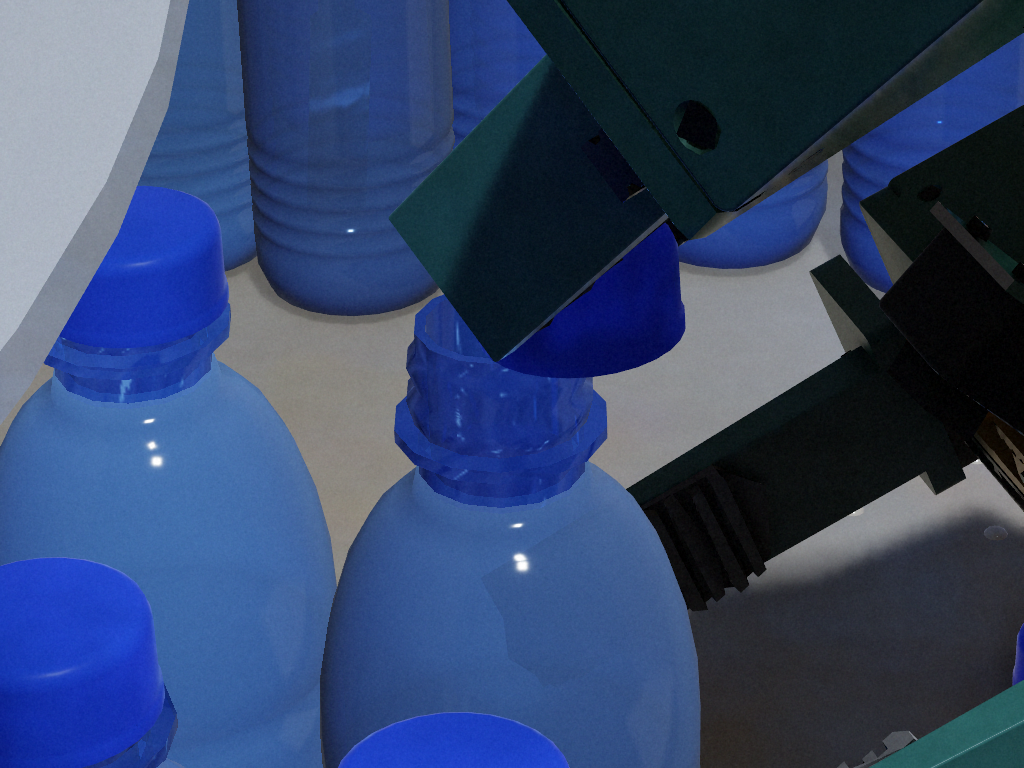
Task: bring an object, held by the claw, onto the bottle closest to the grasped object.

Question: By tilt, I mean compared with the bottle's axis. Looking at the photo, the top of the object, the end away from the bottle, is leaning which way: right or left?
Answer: left

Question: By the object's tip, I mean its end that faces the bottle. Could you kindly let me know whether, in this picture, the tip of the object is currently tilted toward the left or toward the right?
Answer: The tip is tilted toward the right.

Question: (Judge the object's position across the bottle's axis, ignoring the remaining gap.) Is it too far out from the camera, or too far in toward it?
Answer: Too far in toward the camera, 8.0 mm.

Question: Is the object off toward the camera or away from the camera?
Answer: toward the camera

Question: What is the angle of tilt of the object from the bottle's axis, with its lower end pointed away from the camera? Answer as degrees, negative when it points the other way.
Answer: -2

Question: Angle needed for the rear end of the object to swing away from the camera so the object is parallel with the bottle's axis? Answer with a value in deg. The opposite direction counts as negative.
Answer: -2
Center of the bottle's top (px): (497, 322)
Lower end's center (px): (581, 329)
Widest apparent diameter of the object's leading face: 207 px
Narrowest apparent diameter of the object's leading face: 92 px
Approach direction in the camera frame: [0.03, 0.87, 0.50]
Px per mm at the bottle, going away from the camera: 3.3
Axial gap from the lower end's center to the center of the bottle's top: 2.8 mm
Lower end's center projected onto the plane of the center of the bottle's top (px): (582, 347)
